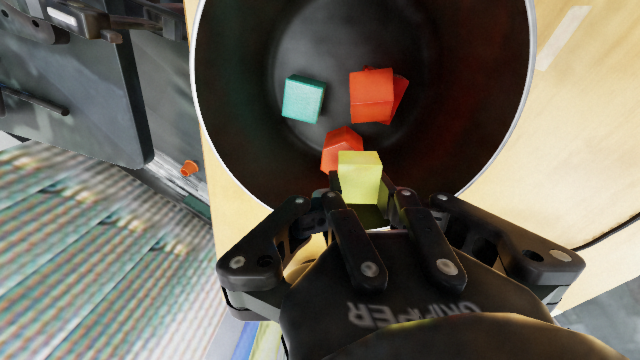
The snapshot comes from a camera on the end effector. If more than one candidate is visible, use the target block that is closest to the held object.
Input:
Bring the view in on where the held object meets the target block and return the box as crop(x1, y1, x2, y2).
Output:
crop(290, 80, 430, 220)
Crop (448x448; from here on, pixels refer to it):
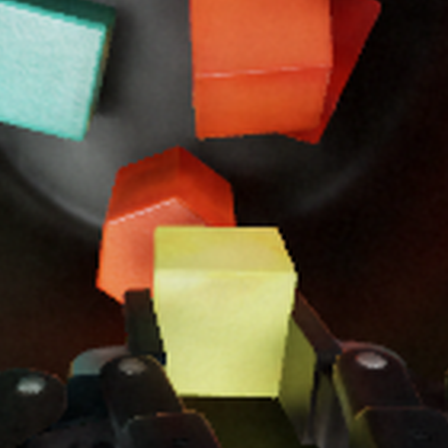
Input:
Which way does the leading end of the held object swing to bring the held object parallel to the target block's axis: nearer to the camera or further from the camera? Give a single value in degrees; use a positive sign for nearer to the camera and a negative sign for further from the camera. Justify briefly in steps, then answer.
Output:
If it were straight, the held object would be seen about 31° from end-on
It's seen about 26° from end-on
Its tail end leans 31 - 26 = 5° nearer to the camera, so its leading end points further from the camera
So: +5
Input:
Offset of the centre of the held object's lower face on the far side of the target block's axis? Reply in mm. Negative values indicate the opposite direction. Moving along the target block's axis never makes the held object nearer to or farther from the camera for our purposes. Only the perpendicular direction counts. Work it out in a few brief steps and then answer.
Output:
Leading end at (211, 284), target block at (164, 265)
Gap along the axis ≈ 12.9 mm
Pushed straight on, it lands at (210, 260)
Its miss has a component of 5.6 px nearer to the camera
Scale that way ≈ 3.12 px/mm
Offset = 5.6 / 3.12 = 1.8 mm
So: -1.8
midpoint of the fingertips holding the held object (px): (208, 321)
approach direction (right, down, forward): [0.12, -0.56, 0.82]
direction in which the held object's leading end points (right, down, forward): [0.08, -0.49, 0.87]
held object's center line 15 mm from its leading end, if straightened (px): (212, 316)
